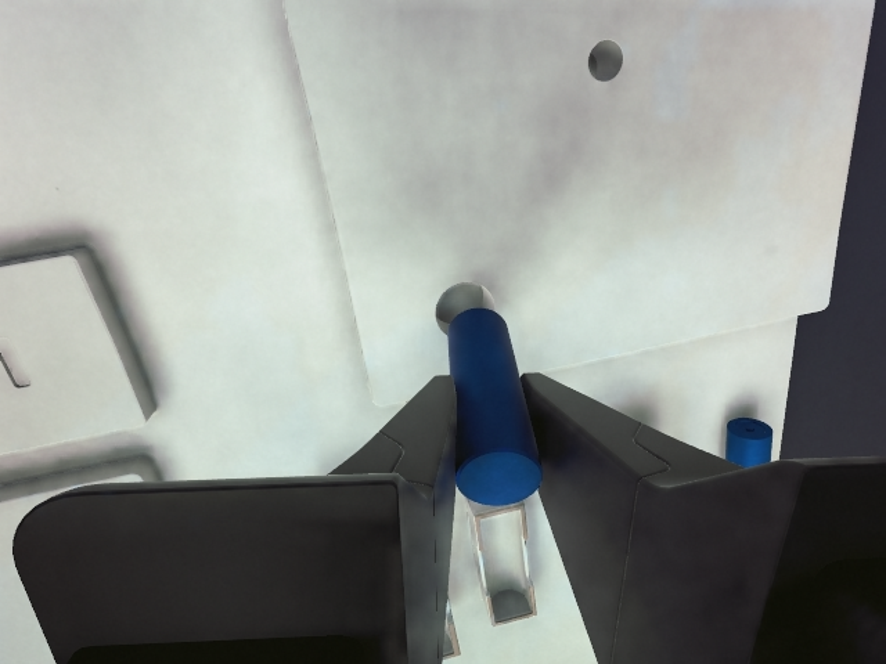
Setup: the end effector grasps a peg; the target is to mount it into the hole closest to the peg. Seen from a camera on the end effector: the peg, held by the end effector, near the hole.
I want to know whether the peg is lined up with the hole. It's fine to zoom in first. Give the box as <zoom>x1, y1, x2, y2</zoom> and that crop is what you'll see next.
<zoom>400, 260, 710, 570</zoom>
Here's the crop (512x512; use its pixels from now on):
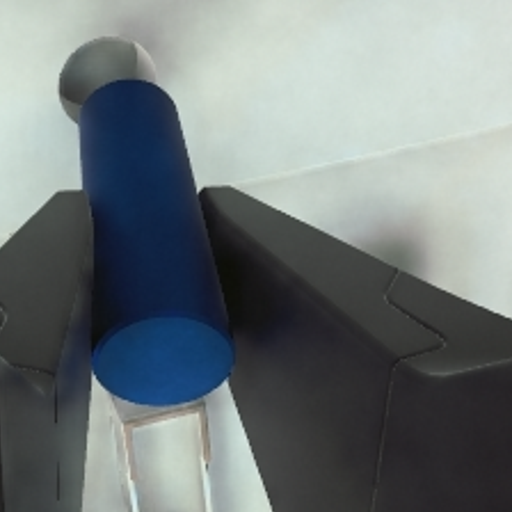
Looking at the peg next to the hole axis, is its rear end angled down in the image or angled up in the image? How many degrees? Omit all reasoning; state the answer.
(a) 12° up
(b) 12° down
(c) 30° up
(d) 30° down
b
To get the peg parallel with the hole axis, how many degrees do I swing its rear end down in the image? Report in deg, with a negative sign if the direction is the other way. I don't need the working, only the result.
-12
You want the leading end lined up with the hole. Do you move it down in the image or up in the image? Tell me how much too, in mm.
up, 1.7 mm
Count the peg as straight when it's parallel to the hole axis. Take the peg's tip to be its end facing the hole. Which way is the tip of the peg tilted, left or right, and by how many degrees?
Right, 8 degrees
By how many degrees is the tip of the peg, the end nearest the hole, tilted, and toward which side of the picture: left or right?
8° to the right
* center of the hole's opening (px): (107, 85)
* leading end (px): (128, 119)
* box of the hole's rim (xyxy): [58, 37, 155, 131]
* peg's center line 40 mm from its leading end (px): (156, 303)
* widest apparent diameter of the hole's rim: 100 px
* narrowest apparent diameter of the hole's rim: 91 px
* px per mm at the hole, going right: 5.7
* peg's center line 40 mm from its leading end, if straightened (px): (209, 241)
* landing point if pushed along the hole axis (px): (111, 94)
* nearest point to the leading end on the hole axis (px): (124, 109)
